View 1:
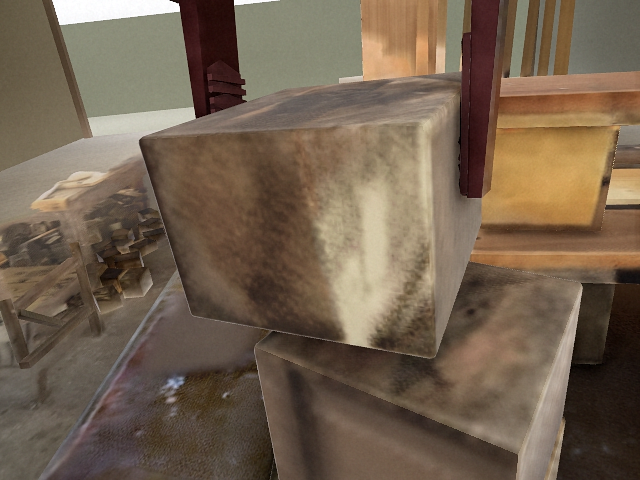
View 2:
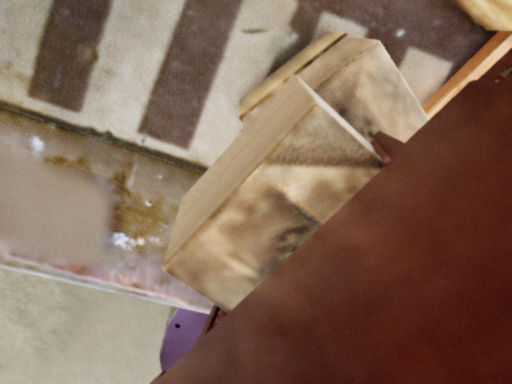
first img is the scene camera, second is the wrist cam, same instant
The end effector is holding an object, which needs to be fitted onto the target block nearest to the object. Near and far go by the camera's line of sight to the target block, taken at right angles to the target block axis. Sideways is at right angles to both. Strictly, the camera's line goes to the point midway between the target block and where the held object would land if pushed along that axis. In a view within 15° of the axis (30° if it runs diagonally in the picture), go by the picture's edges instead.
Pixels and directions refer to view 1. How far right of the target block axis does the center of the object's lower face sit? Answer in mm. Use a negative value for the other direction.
-26.1
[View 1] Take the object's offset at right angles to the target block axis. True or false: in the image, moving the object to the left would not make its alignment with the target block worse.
False
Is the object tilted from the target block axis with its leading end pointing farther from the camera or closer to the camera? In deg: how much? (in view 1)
0.8° farther
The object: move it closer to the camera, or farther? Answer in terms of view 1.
Closer
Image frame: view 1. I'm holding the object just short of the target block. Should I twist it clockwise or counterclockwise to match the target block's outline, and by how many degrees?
Clockwise, 10.5 degrees.
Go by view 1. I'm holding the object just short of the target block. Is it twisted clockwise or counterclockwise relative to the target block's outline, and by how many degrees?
Counterclockwise, 10.5 degrees.
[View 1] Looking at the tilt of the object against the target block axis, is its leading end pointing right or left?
Right
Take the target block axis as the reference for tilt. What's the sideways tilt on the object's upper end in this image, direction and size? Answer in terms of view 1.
Left, 2.3°
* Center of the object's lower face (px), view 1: (350,267)
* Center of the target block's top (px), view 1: (425,311)
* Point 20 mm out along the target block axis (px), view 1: (425,258)
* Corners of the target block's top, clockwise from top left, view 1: (250,345), (380,242), (584,280), (520,455)
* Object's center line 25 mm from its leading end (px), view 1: (342,206)
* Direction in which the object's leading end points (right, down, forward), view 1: [0.14, 0.90, 0.41]
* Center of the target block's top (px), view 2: (356,159)
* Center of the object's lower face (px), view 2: (300,194)
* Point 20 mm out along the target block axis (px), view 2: (367,172)
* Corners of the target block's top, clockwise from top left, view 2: (242,144), (379,38), (464,173), (337,259)
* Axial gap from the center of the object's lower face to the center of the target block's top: 6.9 mm
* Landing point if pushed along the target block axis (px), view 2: (298,189)
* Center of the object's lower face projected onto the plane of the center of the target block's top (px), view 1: (351,283)
